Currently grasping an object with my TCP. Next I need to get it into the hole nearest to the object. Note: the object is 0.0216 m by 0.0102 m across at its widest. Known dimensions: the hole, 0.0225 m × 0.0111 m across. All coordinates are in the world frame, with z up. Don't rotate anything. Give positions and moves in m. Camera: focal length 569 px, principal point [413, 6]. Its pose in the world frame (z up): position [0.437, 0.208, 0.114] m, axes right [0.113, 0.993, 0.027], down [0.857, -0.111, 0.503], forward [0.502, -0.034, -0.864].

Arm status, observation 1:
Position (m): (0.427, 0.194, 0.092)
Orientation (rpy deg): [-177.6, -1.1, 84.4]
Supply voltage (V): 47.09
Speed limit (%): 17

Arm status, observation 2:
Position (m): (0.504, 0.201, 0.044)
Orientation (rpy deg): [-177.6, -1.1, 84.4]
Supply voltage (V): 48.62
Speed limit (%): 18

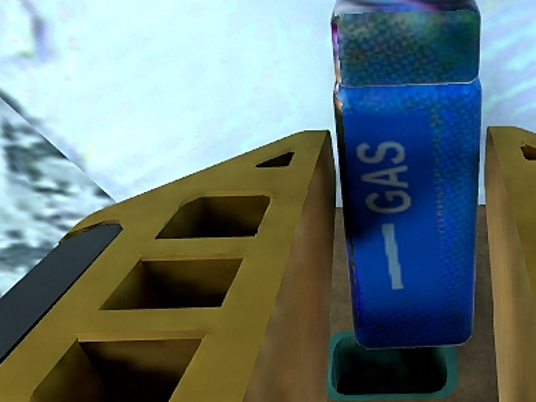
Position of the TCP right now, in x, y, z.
(0.504, 0.201, 0.044)
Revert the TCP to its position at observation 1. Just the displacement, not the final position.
(-0.077, -0.007, 0.048)
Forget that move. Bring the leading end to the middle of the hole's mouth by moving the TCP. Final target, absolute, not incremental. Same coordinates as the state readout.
(0.515, 0.195, 0.044)
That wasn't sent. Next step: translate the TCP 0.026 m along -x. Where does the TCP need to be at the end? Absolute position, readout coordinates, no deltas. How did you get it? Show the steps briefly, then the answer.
Now at (0.504, 0.201, 0.044)
Move by (-0.026, 0.000, 0.000)
x: 0.504 - 0.026 = 0.478
y: 0.201 + 0.000 = 0.201
z: 0.044 + 0.000 = 0.044
Answer: (0.478, 0.201, 0.044)
